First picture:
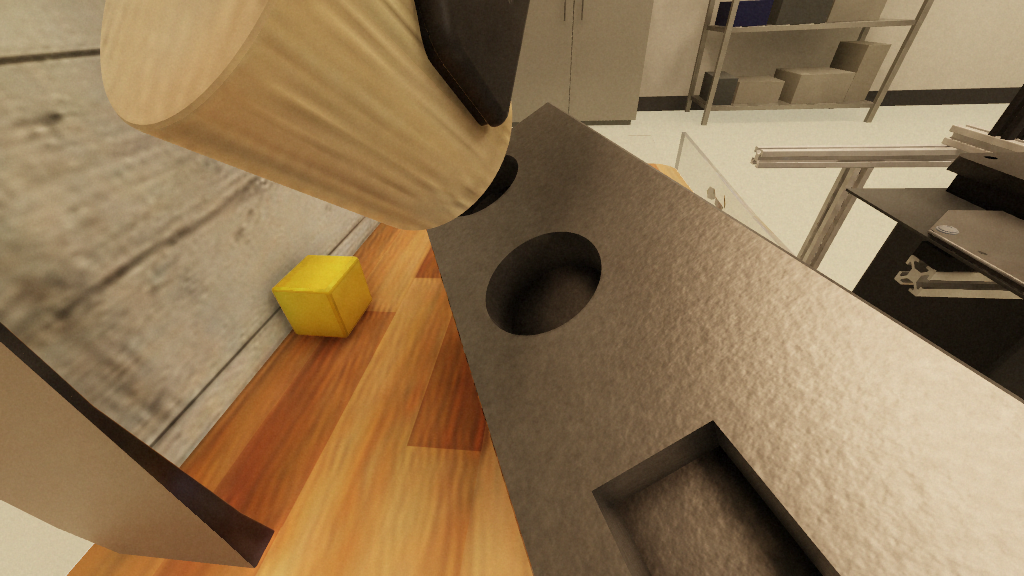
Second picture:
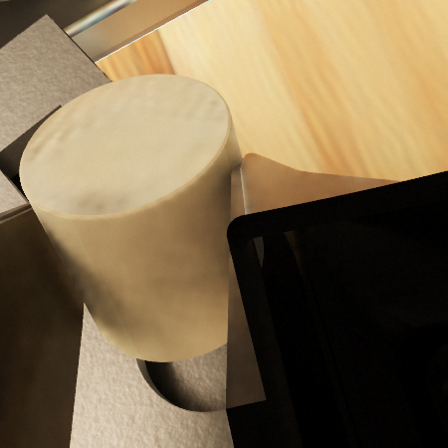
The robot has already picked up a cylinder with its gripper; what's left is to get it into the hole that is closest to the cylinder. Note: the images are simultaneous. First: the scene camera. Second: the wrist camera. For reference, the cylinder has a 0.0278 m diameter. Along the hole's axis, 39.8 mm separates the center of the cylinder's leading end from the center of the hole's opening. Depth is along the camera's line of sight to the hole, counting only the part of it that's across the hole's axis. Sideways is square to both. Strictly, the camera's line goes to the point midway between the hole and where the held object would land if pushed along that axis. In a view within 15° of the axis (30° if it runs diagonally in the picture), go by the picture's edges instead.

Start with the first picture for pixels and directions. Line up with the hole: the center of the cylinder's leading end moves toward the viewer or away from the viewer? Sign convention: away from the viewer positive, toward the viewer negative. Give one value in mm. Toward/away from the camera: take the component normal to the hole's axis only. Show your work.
Leading end at [428, 139], hole at [539, 279]
Gap along the axis ≈ 39.8 mm
Pushed straight in, it lands at [539, 289]
Its miss has a component of 7.9 px toward the viewer
Scale that way ≈ 3.17 px/mm
Offset = 7.9 / 3.17 = 2.5 mm
Final answer: 2.5
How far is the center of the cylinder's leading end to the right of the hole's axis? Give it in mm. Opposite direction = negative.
-1.4
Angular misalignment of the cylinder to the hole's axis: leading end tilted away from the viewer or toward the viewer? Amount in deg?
27° away
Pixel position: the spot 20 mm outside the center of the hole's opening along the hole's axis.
[496, 218]
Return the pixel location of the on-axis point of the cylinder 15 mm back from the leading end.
[345, 74]
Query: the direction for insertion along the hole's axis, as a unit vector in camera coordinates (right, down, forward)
[0.46, 0.56, 0.69]
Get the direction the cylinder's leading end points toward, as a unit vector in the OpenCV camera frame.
[0.41, 0.11, 0.91]
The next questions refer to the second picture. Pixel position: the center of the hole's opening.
[203, 338]
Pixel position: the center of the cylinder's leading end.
[180, 284]
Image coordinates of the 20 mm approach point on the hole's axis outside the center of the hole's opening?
[195, 322]
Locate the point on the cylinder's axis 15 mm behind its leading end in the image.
[153, 216]
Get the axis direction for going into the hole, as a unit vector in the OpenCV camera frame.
[0.09, 0.35, 0.93]
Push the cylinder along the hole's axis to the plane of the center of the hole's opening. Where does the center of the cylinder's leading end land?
[199, 324]
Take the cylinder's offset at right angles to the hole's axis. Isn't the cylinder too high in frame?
Yes
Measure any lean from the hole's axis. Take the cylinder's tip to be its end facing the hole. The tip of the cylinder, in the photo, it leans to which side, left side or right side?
right
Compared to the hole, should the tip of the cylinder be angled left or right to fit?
Left.
